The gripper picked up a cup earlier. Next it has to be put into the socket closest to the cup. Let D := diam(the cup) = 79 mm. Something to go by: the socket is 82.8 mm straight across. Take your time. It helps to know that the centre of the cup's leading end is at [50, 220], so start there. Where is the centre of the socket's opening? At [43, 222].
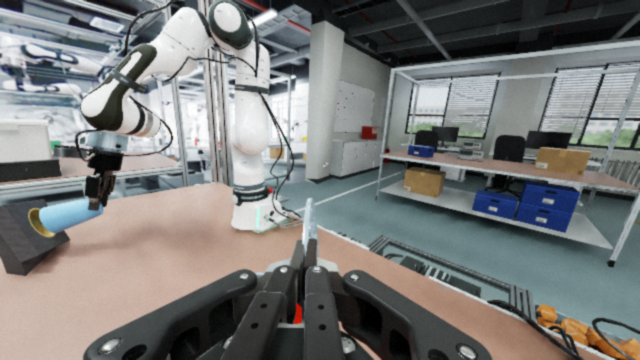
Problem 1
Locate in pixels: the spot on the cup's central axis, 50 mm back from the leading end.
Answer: [73, 213]

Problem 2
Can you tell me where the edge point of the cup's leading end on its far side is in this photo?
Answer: [58, 217]

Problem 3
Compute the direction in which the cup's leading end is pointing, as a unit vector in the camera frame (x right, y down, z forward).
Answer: [-0.83, 0.33, -0.44]

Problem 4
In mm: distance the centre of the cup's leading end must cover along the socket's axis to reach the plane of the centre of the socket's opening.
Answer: 11.5 mm

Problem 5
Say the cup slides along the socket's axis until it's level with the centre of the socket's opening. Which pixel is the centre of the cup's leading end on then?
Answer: [44, 222]

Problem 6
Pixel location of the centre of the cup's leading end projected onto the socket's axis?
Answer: [48, 220]

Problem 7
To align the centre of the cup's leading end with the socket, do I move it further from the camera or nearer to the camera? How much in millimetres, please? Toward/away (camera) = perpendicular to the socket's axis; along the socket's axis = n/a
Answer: Can't tell exactly from this view: probably between 13.0 mm nearer and 6.0 mm further. A closer look or another angle would help.

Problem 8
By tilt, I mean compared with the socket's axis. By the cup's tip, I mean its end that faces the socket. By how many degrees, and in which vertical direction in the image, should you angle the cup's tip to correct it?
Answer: 4° down

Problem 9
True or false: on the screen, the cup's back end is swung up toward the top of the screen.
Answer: False
